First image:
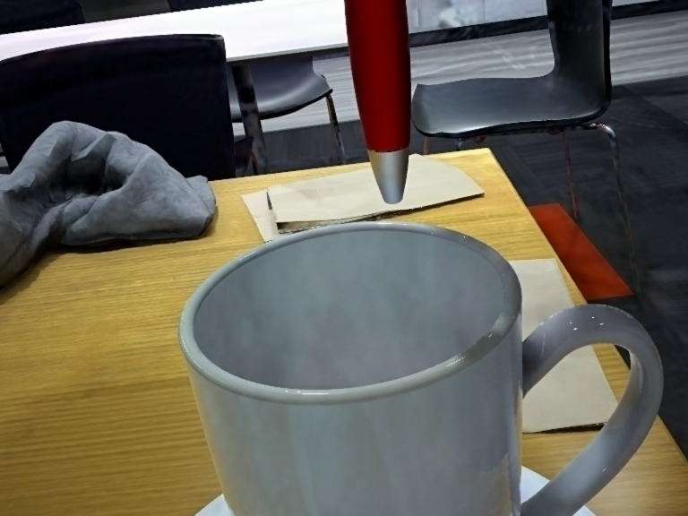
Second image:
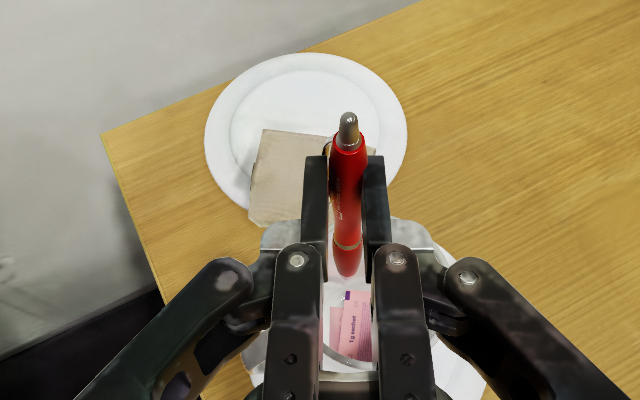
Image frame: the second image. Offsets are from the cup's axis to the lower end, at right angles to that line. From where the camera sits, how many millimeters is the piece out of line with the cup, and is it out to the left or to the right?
14 mm, to the left
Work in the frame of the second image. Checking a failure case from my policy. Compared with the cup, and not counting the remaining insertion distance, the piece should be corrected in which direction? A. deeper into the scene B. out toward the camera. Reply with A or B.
A
